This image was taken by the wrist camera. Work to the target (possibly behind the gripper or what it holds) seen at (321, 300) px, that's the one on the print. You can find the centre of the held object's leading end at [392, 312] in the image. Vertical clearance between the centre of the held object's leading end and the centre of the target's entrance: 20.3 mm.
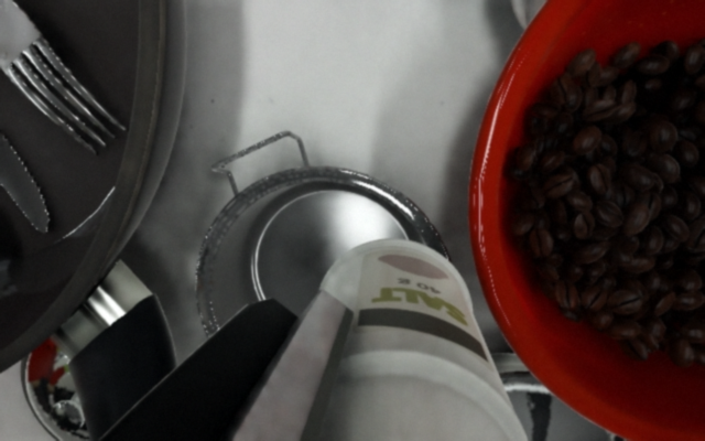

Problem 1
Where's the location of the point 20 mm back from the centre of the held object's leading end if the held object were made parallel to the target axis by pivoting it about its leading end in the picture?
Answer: [394, 350]
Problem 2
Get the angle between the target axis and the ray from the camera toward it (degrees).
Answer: 27°
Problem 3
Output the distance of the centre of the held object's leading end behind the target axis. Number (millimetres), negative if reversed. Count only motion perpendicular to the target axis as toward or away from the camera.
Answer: -11.2
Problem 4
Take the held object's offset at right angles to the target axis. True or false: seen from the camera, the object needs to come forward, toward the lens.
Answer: False
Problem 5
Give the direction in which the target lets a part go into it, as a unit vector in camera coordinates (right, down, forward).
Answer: [0.09, -0.18, 0.98]
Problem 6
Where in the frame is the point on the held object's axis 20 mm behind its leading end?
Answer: [393, 349]
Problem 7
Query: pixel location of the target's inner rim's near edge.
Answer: [344, 173]
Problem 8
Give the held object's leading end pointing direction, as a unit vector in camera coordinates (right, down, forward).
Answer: [0.11, -0.17, 0.98]
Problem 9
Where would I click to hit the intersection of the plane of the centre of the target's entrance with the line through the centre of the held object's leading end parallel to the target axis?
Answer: [390, 286]
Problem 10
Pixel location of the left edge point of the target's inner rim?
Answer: [199, 273]
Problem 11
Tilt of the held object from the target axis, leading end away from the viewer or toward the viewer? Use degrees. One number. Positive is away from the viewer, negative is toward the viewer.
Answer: 0
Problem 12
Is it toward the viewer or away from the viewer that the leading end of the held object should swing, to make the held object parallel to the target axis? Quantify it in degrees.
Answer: 0°
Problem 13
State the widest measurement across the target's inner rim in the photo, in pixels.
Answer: 256 px
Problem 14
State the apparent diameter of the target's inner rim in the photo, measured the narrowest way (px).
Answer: 236 px
